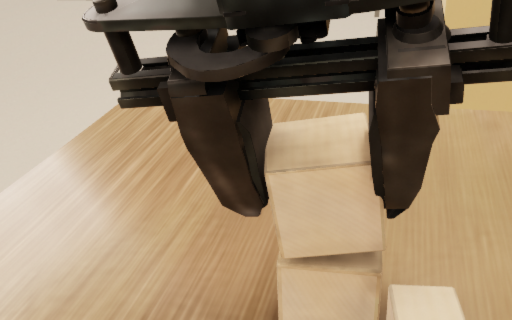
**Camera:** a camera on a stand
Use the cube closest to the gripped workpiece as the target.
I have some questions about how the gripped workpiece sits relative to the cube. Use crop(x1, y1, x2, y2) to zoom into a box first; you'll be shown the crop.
crop(200, 90, 430, 320)
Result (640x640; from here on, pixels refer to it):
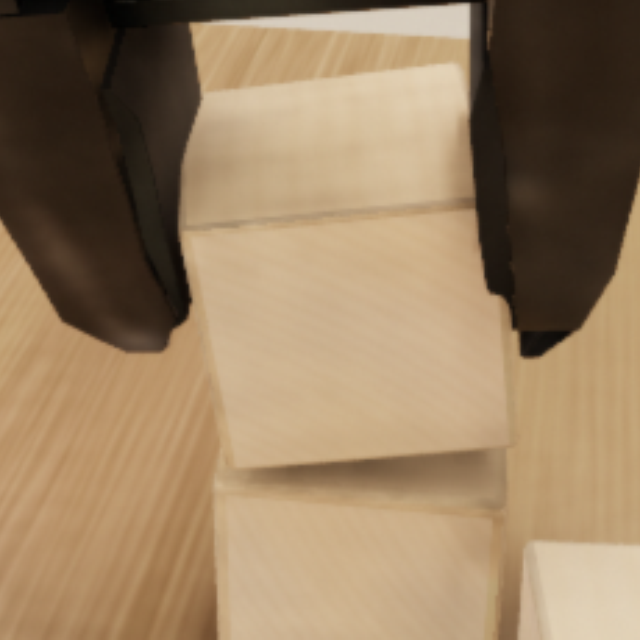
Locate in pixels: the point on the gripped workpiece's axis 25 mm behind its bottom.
[335, 182]
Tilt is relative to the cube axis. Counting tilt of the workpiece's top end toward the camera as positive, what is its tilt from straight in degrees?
4°
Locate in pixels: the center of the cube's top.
[364, 413]
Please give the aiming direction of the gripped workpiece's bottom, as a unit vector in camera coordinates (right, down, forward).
[0.16, 0.85, 0.51]
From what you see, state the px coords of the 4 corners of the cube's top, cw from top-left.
[244, 334], [505, 350], [510, 509], [207, 484]
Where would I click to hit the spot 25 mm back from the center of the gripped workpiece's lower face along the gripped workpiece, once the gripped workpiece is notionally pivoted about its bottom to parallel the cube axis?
[361, 173]
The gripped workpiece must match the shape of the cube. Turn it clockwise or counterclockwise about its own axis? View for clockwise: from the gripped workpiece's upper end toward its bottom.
Clockwise
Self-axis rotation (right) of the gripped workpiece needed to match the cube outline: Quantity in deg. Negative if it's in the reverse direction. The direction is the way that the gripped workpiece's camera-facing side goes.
-8
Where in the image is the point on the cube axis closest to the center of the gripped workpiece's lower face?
[365, 374]
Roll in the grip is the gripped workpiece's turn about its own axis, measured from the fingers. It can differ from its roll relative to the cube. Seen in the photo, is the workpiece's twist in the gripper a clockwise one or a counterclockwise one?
It's a counterclockwise twist.
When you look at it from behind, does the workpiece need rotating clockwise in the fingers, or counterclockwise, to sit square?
clockwise
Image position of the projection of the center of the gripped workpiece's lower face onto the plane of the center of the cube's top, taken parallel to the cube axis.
[356, 412]
